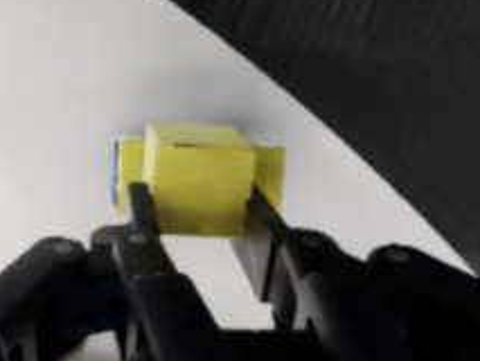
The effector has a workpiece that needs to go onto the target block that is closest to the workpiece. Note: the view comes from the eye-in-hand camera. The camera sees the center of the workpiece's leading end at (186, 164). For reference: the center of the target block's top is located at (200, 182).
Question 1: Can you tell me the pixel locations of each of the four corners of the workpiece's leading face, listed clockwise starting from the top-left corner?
(147, 121), (235, 126), (224, 206), (140, 201)
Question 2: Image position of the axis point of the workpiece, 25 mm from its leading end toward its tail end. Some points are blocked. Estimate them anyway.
(199, 190)
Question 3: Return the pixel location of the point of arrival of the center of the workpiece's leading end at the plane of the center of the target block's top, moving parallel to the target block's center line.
(184, 163)
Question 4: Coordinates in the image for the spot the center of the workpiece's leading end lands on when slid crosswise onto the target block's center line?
(203, 184)
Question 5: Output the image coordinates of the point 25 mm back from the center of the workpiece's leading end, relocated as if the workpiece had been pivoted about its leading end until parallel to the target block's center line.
(199, 171)
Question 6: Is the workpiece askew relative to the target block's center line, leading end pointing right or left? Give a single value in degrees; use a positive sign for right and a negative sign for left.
-1
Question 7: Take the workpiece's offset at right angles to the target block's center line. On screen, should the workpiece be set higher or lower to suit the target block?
lower
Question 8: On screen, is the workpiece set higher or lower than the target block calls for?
higher
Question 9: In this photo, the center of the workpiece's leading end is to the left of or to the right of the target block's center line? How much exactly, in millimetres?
left, 6.0 mm
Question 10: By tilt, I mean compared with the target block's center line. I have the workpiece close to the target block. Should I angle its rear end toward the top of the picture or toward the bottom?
Top
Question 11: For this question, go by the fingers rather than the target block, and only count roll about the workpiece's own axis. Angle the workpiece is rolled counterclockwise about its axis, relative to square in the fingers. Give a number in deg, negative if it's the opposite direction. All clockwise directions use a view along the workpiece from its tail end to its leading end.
-2
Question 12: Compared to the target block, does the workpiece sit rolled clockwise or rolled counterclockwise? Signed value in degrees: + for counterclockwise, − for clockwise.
0
